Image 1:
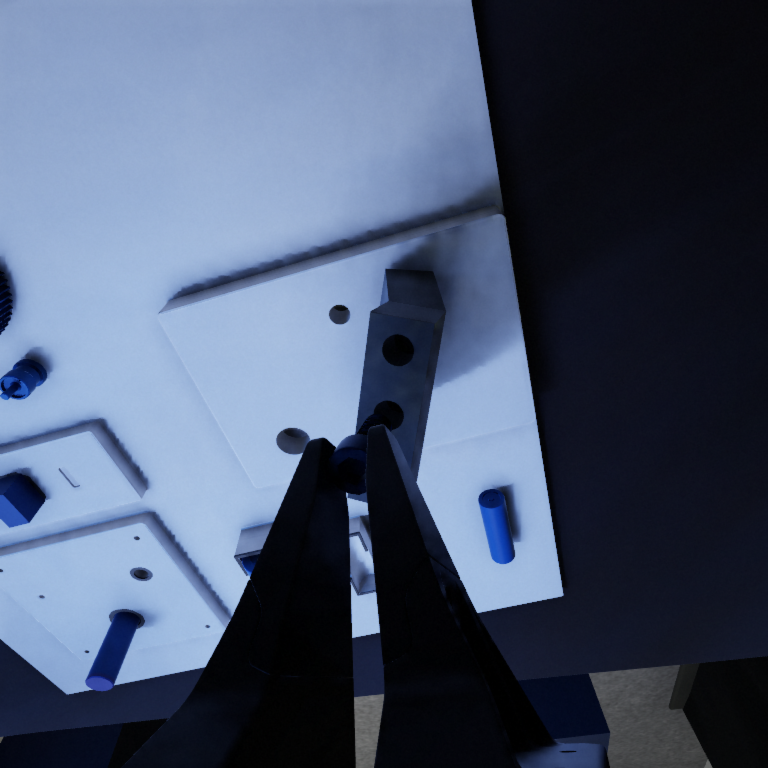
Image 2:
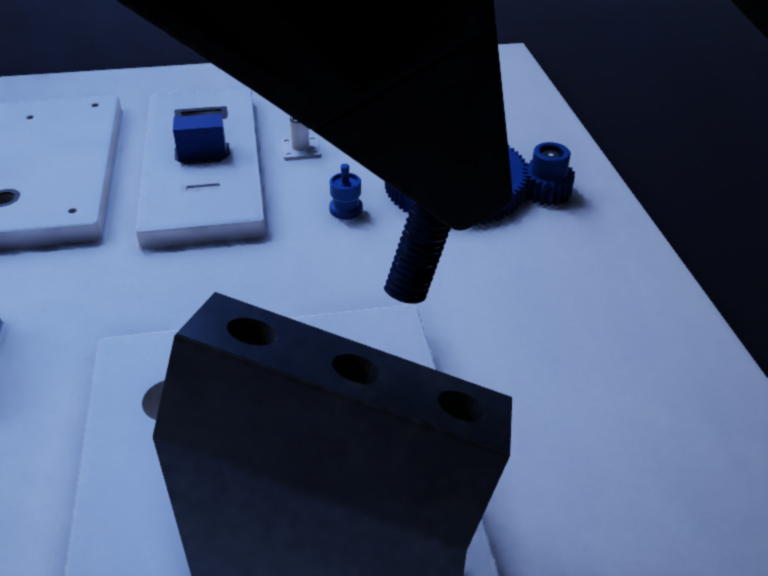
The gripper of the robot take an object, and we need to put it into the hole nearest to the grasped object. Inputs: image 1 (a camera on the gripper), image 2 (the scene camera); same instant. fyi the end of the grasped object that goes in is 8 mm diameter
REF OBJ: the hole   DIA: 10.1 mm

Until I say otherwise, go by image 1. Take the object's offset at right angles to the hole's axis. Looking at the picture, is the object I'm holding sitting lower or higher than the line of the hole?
higher
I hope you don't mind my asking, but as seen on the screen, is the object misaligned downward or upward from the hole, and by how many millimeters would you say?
Upward, 3.9 mm
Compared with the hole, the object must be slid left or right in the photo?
Left
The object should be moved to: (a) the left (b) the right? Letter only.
a
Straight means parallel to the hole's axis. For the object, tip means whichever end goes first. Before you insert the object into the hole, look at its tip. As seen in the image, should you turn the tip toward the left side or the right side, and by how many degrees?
The right side, 3 degrees
